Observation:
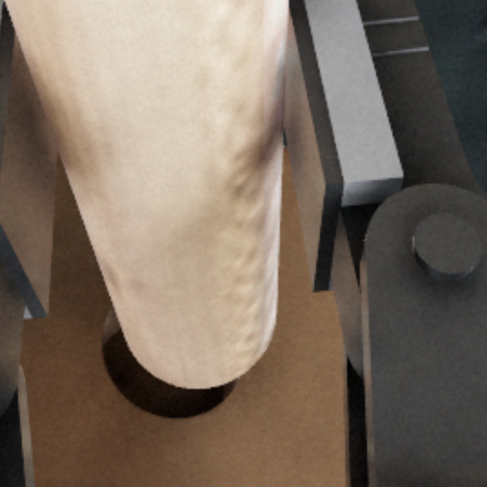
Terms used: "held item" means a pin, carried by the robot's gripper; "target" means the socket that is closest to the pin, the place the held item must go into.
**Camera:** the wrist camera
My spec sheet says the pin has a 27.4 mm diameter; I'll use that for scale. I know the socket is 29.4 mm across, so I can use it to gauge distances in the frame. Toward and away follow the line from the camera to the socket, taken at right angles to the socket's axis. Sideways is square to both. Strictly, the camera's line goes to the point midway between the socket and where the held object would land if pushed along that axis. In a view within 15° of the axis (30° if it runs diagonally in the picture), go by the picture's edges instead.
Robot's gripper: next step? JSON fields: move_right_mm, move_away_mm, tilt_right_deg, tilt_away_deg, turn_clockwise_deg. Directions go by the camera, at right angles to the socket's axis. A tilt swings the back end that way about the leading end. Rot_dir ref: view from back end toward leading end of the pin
{"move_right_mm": -2.1, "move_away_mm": 3.7, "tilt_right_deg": 11, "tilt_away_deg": 8, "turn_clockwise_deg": 0}
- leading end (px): (199,311)
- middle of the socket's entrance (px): (174,343)
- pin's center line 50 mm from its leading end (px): (177,169)
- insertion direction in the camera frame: [-0.19, 0.65, 0.73]
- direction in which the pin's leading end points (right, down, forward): [0.05, 0.62, 0.78]
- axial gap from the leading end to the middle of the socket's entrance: 24.4 mm
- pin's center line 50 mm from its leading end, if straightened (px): (265,153)
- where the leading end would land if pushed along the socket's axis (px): (177,363)
